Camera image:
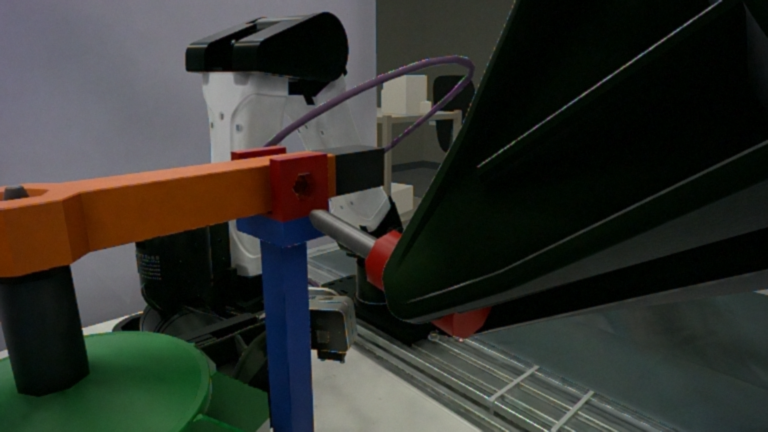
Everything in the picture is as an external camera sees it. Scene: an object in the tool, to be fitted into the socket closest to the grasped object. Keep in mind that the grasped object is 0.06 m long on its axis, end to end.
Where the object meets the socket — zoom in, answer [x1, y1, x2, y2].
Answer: [260, 120, 410, 270]
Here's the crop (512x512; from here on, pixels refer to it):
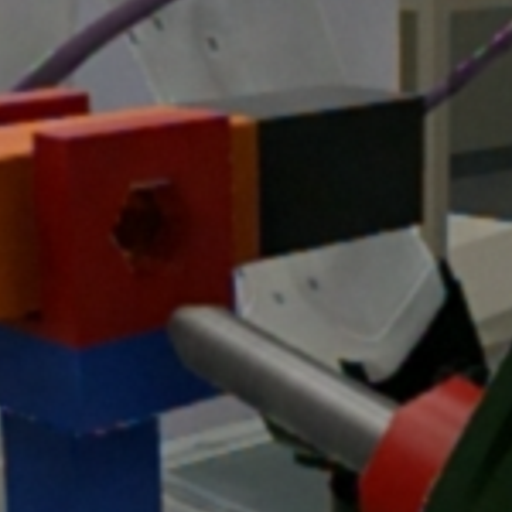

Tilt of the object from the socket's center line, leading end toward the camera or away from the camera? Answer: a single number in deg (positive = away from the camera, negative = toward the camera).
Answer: 1

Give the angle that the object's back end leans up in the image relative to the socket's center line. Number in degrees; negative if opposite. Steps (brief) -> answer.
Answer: Leading end at [181, 323]
30 mm back along its center line: [413, 459]
If it were straight, that would be at [440, 398]
The difference has a component of 66.2 px down in the image
At about 13.45 px/mm, that's 66.2 / 13.45 = 4.9 mm
Its back end leans asin(4.9 / 30) = 9° that way, so its leading end points up in the image
Final answer: -9

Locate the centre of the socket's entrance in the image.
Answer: [156, 228]

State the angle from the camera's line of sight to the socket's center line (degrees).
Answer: 40°

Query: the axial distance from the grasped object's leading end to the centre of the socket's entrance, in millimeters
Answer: 3.7 mm

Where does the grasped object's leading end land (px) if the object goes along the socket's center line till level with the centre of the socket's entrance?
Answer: [154, 315]
